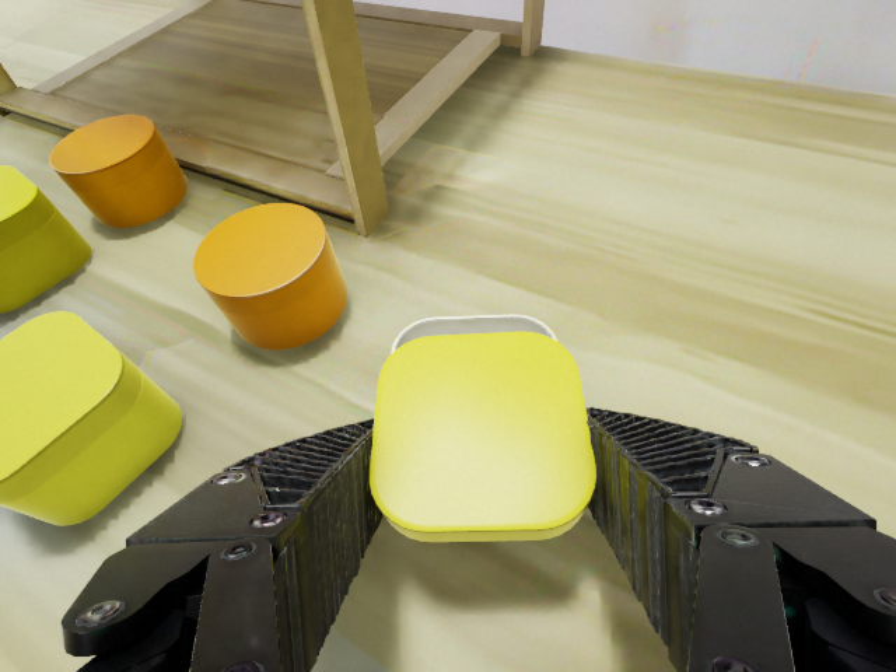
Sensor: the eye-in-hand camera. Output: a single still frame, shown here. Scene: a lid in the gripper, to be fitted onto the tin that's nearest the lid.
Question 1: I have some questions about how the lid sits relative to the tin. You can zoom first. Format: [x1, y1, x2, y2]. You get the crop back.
[370, 212, 830, 672]
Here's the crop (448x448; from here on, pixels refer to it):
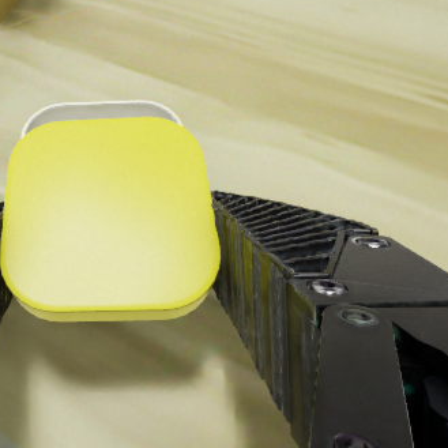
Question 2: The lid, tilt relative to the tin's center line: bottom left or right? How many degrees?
0 deg
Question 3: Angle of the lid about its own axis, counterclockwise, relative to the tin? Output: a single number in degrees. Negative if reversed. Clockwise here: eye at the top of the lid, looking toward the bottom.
1
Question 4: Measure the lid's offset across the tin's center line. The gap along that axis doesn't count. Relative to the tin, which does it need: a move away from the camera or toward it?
away
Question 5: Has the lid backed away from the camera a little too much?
No
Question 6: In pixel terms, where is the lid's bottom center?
(107, 218)
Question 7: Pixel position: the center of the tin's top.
(101, 167)
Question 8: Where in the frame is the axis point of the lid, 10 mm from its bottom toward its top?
(106, 204)
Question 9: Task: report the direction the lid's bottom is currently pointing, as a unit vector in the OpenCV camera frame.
[0.09, 0.57, 0.82]
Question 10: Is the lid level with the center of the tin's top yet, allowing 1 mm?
Yes
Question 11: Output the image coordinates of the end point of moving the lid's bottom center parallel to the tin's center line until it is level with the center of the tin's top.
(107, 220)
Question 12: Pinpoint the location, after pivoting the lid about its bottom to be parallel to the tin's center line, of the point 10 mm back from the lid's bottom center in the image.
(105, 203)
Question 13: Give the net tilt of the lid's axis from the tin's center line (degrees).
2 deg
